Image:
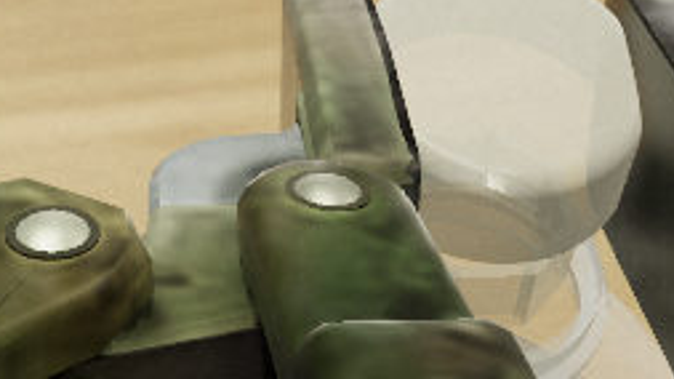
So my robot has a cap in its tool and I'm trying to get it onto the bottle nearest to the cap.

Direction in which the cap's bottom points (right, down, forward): [-0.02, 0.70, 0.72]
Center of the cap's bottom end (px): [484, 143]
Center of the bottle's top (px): [475, 198]
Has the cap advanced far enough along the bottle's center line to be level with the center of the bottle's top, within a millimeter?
No
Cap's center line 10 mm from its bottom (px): [501, 72]
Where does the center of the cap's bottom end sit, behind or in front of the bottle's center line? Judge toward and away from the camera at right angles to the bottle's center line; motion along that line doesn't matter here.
In front
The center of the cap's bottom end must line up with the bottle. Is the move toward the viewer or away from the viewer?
Away
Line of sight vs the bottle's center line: 42°
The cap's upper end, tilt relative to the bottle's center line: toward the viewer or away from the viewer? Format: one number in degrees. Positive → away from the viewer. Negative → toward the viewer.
-5
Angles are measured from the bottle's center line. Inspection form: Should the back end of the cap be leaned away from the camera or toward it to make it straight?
The back end should be leaned 5° away from the camera.
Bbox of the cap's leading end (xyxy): [342, 34, 627, 264]
